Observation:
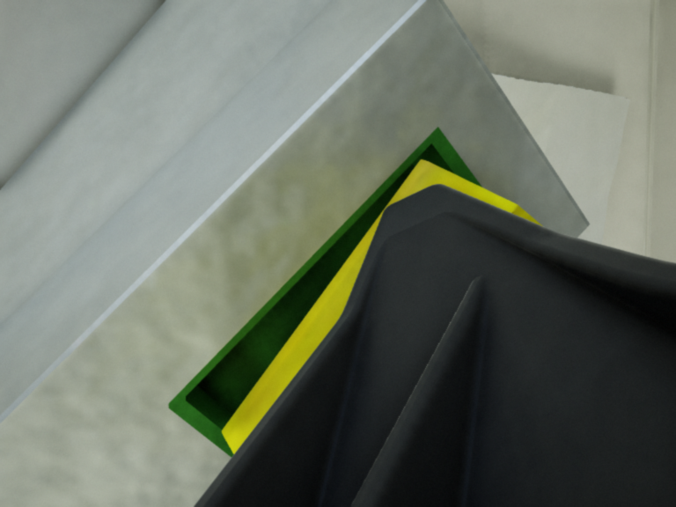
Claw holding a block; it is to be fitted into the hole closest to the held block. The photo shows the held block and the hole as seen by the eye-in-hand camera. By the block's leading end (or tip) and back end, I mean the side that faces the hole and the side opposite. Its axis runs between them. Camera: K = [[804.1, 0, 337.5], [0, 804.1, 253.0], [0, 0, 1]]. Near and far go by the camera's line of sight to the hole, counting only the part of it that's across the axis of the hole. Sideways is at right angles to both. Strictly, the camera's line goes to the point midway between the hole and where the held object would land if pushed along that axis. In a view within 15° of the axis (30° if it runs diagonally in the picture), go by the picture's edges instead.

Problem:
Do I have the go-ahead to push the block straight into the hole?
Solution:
Not yet. Turn the block 9° clockwise, as seen from its back end. Move the block 0.002 m nearer to the camera. Then slide it straight in.
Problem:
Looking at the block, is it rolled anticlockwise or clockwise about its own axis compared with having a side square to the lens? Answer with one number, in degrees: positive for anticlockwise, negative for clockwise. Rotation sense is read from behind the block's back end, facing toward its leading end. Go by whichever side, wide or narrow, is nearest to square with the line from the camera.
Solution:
3
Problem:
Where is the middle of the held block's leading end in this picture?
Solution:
x=374, y=334
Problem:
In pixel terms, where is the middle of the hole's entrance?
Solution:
x=362, y=323
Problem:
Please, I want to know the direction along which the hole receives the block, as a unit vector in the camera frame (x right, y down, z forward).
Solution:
[-0.41, -0.30, 0.86]
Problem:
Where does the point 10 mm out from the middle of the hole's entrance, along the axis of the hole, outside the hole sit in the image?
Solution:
x=386, y=344
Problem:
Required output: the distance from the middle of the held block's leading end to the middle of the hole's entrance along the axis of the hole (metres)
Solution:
0.003
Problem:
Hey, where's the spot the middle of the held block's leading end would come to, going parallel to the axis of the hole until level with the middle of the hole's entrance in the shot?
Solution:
x=368, y=329
